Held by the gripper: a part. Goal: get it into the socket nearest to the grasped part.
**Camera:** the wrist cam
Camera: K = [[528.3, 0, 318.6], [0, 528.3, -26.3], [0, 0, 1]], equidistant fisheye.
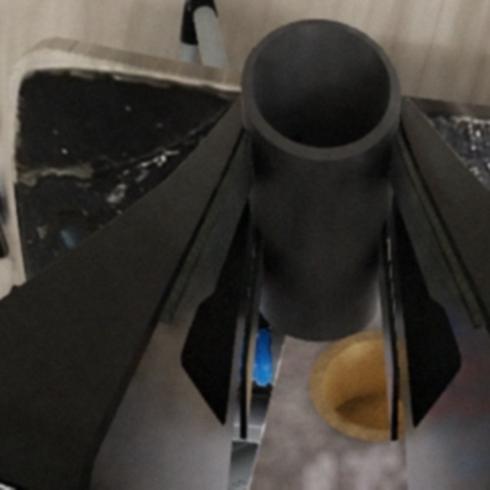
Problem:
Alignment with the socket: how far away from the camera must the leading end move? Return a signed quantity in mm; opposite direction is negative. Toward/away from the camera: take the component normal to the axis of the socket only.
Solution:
-2.5
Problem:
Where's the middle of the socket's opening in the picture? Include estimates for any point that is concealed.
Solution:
[381, 382]
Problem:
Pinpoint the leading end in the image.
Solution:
[319, 295]
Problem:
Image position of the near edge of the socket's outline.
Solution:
[380, 430]
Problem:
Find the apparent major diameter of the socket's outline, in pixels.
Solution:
117 px
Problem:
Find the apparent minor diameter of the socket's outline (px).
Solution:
90 px
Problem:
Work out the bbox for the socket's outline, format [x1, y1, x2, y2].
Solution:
[322, 339, 439, 430]
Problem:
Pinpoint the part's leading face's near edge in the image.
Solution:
[313, 342]
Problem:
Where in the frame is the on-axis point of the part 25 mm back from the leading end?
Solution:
[319, 212]
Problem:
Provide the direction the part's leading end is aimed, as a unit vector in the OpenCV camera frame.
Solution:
[-0.01, 0.97, 0.24]
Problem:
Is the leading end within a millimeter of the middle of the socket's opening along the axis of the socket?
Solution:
No
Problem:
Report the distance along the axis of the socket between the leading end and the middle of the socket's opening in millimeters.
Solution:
32.4 mm
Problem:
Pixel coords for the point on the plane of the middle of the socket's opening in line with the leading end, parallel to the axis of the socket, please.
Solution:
[320, 372]
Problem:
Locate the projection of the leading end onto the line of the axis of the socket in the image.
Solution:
[391, 306]
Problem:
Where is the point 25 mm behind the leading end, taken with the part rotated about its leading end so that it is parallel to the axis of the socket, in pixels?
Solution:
[318, 211]
